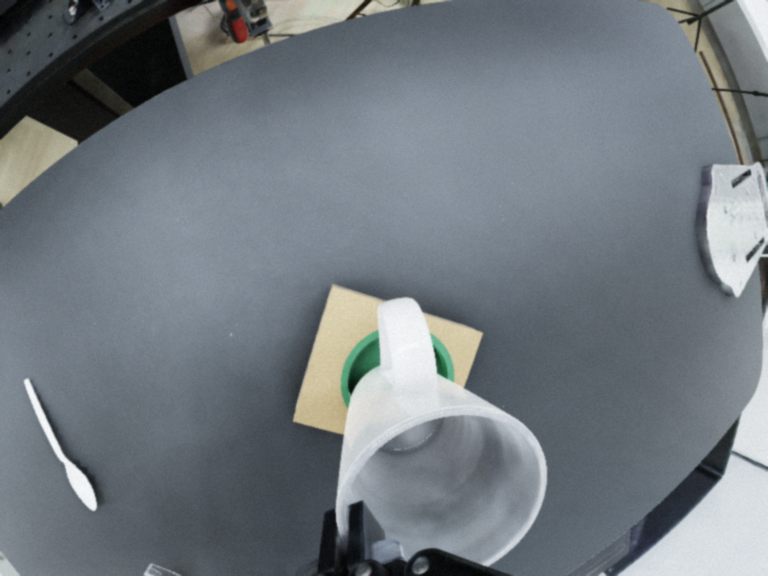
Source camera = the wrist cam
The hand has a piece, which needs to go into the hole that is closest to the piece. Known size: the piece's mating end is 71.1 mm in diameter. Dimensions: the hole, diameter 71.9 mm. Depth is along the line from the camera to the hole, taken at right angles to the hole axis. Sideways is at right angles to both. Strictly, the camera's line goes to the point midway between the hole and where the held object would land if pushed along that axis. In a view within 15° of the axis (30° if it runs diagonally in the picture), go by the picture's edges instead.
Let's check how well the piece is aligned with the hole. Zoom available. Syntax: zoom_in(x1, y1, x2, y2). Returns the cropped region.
zoom_in(290, 216, 650, 576)
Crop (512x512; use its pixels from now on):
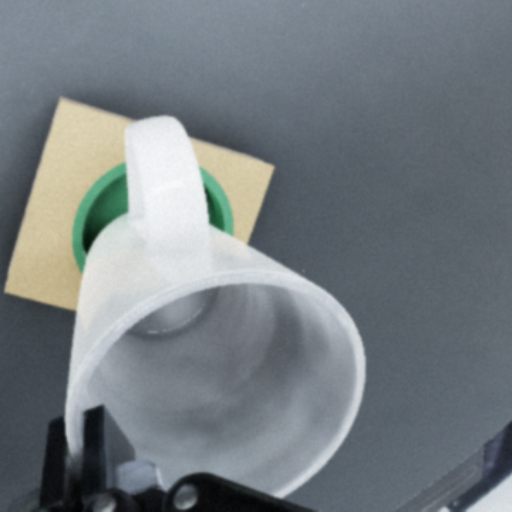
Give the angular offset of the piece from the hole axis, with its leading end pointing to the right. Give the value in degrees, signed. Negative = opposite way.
0
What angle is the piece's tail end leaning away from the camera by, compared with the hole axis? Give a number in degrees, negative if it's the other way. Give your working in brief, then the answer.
If it were straight, the piece would be seen about 25° from end-on
It's seen about 21° from end-on
Its tail end leans 25 - 21 = 4° nearer to the camera, so its leading end points further from the camera
So: -4
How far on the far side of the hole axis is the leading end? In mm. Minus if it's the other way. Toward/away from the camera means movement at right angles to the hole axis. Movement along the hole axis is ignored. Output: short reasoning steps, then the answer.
Leading end at [154, 273], hole at [155, 236]
Gap along the axis ≈ 5.6 mm
Pushed straight in, it lands at [152, 269]
Its miss has a component of 27.6 px further from the camera
Scale that way ≈ 1.82 px/mm
Offset = 27.6 / 1.82 = 15.2 mm
So: 15.2
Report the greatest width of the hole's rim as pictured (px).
145 px
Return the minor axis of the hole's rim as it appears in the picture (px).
132 px
